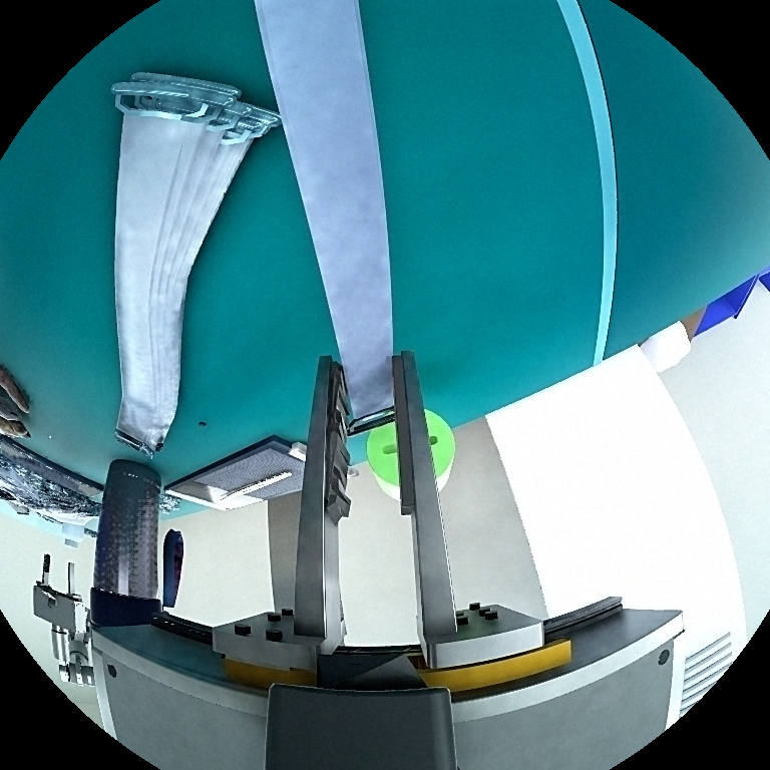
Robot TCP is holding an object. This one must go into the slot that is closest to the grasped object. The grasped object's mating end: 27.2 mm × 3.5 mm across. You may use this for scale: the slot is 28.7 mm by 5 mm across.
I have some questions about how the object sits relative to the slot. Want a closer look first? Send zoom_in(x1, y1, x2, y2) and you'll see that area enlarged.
zoom_in(230, 250, 470, 490)
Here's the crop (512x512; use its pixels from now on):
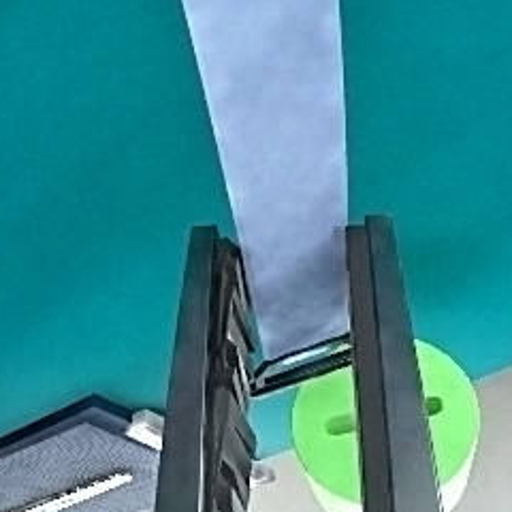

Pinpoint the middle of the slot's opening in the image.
[384, 416]

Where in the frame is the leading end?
[311, 376]

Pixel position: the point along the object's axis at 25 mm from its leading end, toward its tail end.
[296, 312]

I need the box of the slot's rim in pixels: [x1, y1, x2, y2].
[325, 396, 442, 435]

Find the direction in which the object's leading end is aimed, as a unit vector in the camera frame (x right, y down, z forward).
[0.08, 0.56, 0.82]

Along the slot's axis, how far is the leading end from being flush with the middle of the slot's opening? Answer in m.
0.025 m

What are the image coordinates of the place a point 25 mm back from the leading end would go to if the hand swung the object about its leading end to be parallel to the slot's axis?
[291, 311]

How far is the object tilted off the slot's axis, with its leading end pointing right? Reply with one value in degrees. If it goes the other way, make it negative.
-2

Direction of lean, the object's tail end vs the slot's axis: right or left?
Right

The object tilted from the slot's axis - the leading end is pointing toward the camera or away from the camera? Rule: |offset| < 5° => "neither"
neither

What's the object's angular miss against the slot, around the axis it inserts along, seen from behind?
10 degrees counterclockwise

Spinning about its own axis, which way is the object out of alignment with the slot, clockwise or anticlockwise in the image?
It's out anticlockwise.

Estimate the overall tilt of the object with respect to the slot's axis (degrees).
2
